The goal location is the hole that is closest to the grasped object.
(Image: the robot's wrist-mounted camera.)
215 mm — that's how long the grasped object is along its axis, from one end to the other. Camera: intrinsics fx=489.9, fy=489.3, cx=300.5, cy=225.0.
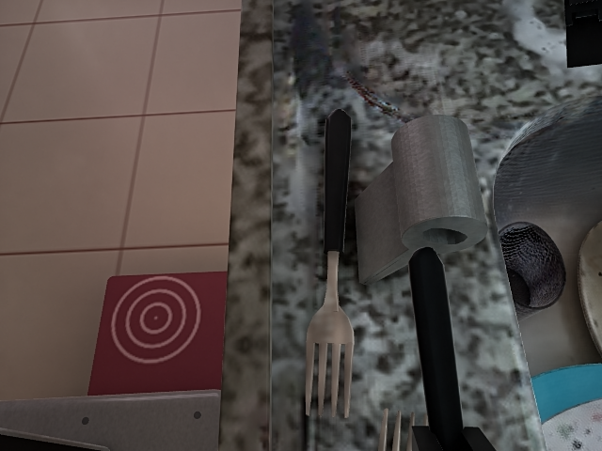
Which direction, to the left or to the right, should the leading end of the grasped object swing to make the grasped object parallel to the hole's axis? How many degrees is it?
0 degrees
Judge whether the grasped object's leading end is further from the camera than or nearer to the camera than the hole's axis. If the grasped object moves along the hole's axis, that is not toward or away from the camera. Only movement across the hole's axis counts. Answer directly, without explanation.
nearer
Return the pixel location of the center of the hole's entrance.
[444, 236]
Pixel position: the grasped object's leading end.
[424, 250]
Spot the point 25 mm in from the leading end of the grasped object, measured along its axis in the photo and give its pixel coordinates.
[431, 307]
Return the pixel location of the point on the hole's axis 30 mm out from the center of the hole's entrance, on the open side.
[454, 302]
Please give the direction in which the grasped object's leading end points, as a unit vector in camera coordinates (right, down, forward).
[0.00, -0.88, 0.47]
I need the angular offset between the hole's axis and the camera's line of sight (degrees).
64
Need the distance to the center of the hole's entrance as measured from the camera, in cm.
22.1 cm
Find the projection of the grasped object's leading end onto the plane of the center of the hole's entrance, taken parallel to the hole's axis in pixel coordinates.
[422, 236]
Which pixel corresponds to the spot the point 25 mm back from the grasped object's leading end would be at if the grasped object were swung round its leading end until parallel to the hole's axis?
[431, 307]
